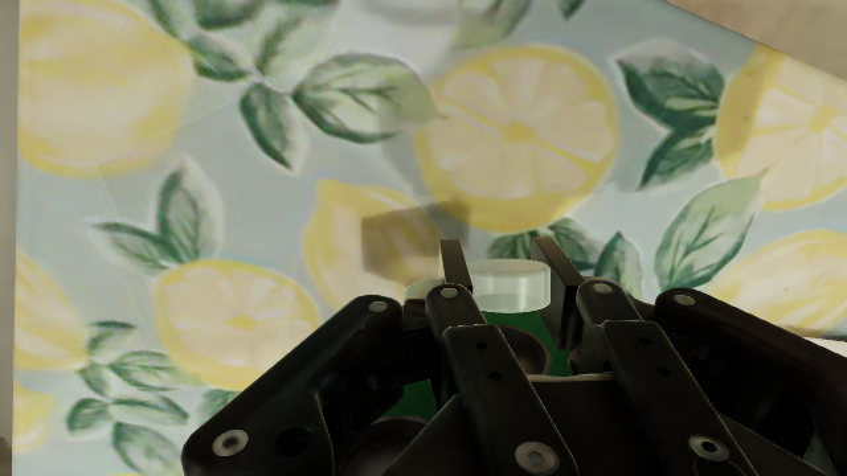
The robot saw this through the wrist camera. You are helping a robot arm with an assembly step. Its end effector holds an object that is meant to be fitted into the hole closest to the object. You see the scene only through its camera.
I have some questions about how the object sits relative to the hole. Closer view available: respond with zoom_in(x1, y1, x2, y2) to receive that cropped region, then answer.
zoom_in(360, 220, 610, 470)
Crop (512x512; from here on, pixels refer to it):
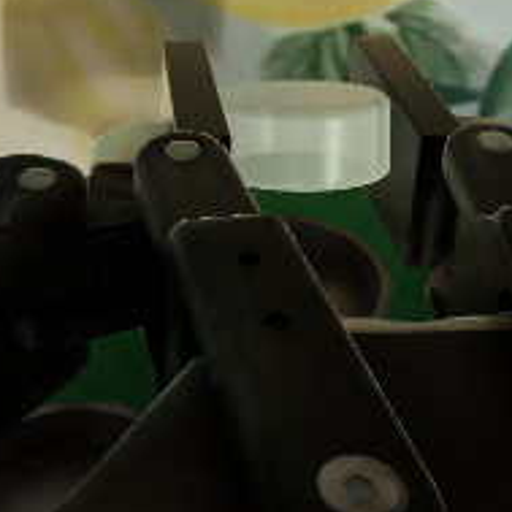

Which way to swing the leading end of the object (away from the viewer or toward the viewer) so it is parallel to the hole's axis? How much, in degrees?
Away, 20°

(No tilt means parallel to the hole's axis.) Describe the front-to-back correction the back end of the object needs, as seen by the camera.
Leaning toward the camera

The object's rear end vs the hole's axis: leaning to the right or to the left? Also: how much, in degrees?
Left, 4°

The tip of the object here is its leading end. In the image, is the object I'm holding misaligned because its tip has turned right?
Yes

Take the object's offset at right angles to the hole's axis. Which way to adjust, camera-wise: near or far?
Far.

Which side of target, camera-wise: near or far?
Near.
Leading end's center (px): [297, 169]
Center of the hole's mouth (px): [287, 275]
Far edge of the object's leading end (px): [300, 149]
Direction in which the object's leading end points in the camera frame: [0.03, 0.99, 0.11]
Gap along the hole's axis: 23 mm
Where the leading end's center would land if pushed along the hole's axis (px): [290, 287]
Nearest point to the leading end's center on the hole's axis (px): [294, 158]
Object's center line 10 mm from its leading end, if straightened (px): [301, 114]
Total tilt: 20°
